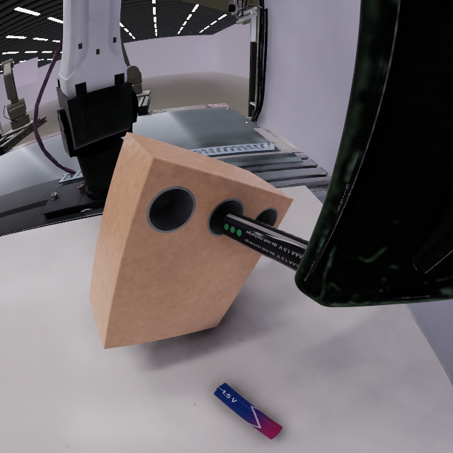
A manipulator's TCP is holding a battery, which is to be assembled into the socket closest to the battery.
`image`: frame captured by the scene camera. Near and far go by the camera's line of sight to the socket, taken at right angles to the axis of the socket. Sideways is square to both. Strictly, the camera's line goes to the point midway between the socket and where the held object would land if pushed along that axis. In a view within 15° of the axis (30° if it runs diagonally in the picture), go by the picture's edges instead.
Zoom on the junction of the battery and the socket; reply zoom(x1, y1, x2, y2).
zoom(150, 170, 310, 330)
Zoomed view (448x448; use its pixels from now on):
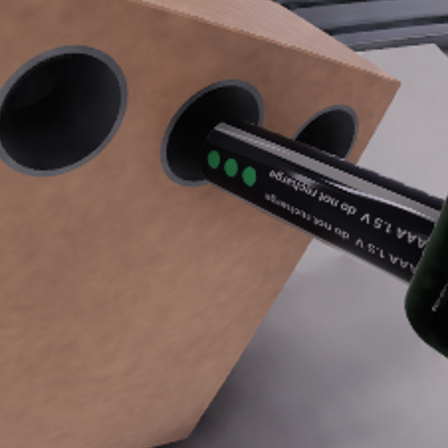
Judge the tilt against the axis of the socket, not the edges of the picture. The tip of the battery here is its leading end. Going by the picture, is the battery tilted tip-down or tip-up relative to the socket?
tip-down
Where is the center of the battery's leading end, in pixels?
[225, 152]
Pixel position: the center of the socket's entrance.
[214, 135]
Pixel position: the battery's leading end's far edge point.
[244, 168]
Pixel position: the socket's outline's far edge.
[239, 158]
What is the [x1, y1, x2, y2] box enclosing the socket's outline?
[166, 85, 259, 181]
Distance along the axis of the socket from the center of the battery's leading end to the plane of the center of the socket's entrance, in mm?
3.5 mm
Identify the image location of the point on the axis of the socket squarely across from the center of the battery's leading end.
[228, 148]
